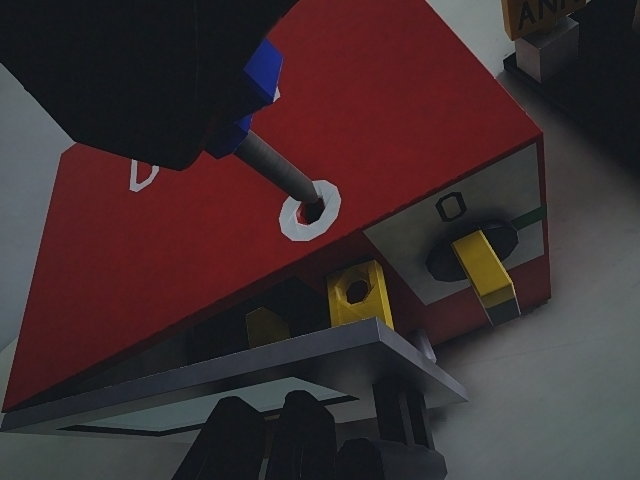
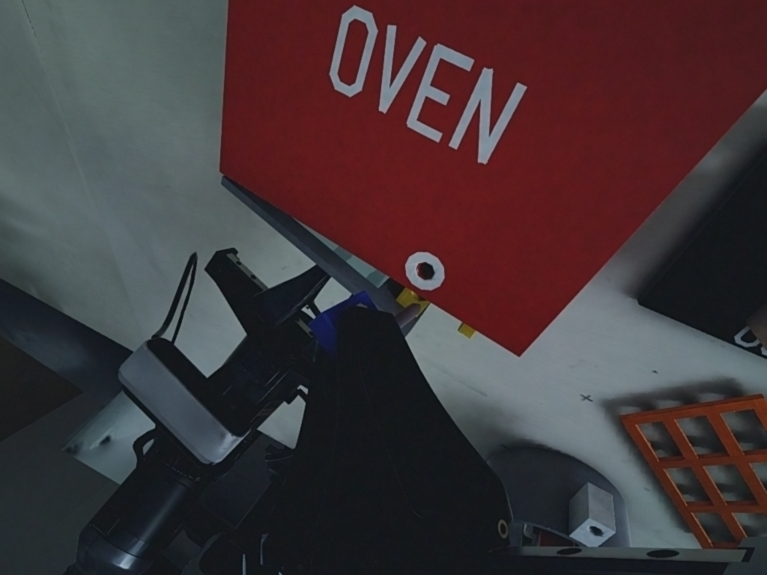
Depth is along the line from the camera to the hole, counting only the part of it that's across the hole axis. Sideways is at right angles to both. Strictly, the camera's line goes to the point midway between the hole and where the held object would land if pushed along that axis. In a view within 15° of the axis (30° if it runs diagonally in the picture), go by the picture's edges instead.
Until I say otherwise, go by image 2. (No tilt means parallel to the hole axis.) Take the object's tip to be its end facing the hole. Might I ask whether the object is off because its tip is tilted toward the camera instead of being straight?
No
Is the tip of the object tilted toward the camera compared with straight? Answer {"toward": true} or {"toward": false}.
{"toward": false}
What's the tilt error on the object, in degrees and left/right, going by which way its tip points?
9° right
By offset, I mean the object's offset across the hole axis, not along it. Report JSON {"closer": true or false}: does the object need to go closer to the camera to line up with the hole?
{"closer": true}
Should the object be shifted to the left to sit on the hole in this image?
Yes
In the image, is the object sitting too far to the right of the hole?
Yes
